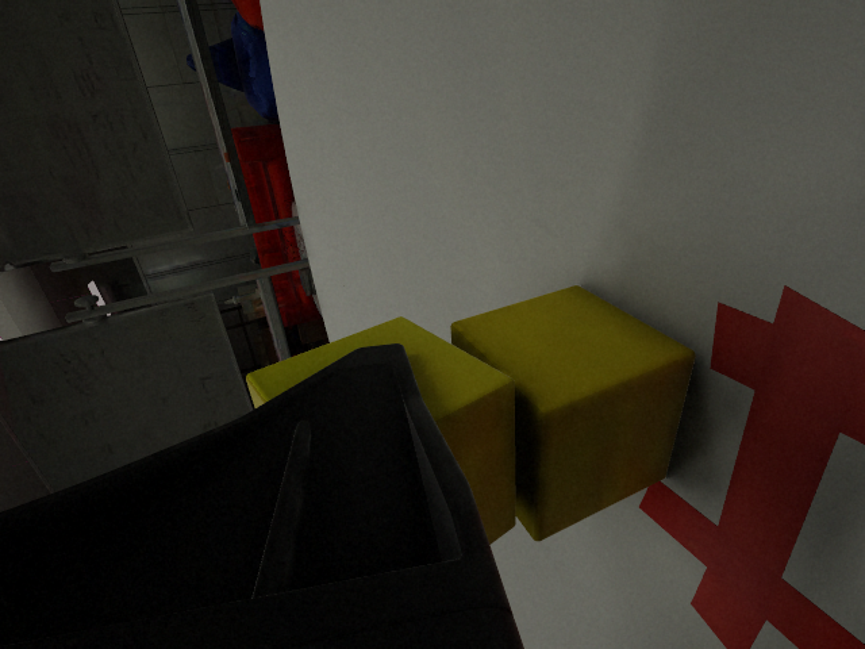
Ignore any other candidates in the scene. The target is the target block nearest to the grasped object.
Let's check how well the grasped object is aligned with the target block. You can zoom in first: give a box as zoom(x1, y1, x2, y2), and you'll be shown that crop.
zoom(290, 190, 700, 600)
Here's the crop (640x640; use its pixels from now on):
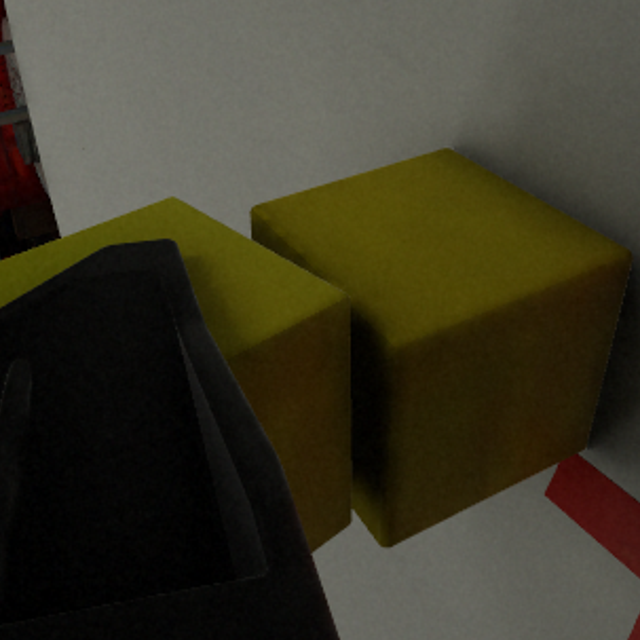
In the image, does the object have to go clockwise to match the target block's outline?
Yes.
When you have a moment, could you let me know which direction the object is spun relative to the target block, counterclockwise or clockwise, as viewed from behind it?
Counterclockwise
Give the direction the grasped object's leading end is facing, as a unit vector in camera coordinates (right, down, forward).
[0.80, -0.32, 0.50]
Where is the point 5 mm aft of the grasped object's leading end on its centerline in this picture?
(238, 361)
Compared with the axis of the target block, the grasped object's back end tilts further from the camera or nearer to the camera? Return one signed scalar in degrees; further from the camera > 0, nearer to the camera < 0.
-10
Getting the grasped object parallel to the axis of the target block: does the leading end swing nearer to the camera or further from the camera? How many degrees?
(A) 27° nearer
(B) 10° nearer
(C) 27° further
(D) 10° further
B
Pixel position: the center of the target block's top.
(310, 370)
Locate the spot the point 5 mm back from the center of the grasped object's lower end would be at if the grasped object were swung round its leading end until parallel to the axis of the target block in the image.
(236, 359)
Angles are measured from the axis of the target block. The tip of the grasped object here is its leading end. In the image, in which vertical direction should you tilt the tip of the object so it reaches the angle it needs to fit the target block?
Down
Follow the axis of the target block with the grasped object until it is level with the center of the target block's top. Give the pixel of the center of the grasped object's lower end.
(298, 335)
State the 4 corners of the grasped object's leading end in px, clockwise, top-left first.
(174, 192), (354, 292), (355, 525), (198, 388)
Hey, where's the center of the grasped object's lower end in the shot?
(259, 350)
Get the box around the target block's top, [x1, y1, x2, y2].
[246, 204, 394, 555]
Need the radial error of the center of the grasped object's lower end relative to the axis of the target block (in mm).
7.0
